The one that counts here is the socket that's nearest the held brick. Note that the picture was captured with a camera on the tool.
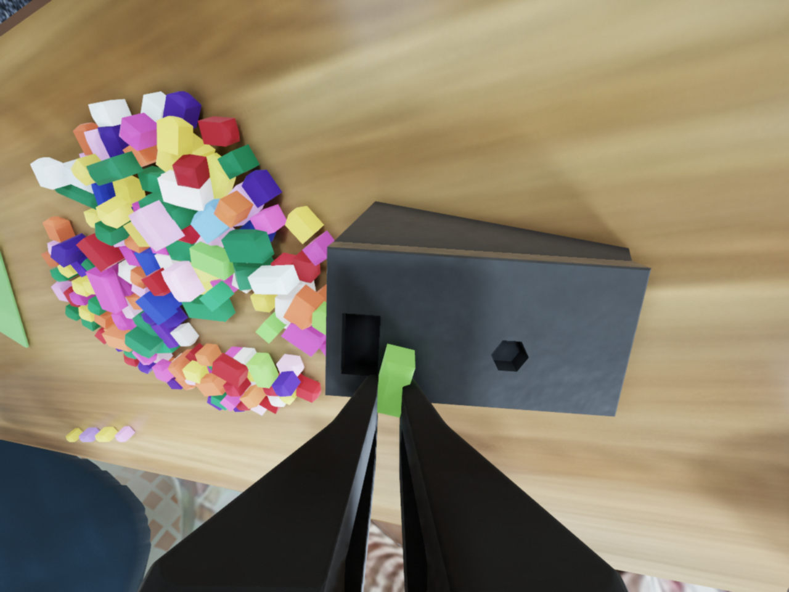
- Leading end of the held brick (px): [394, 370]
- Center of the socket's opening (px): [360, 345]
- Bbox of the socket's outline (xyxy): [340, 313, 380, 376]
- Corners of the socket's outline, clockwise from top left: [342, 313], [380, 315], [377, 376], [340, 373]
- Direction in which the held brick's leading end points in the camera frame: [0.04, -0.36, 0.93]
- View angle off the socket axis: 24.2°
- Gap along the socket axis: 3 mm
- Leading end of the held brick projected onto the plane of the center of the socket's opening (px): [394, 366]
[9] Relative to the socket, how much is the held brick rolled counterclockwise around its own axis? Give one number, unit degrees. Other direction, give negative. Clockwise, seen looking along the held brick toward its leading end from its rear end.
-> -10.9
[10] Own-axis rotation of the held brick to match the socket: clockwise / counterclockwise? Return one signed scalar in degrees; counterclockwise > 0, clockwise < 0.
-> +10.9
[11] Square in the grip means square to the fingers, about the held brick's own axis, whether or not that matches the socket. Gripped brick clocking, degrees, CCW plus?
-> -12.3°
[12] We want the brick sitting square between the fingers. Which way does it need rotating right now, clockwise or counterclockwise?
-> It needs rotating counterclockwise, by 12.3°.
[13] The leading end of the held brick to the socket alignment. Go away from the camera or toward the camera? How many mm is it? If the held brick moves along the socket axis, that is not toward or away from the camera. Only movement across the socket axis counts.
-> Toward, 5 mm
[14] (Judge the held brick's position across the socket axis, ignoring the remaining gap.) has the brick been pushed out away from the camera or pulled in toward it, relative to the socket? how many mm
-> pushed out away from the camera, 5 mm
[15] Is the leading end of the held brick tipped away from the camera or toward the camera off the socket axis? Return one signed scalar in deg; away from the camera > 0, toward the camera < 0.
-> -4.8
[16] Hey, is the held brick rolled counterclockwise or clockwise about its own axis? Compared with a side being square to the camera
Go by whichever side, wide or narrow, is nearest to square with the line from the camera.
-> Clockwise
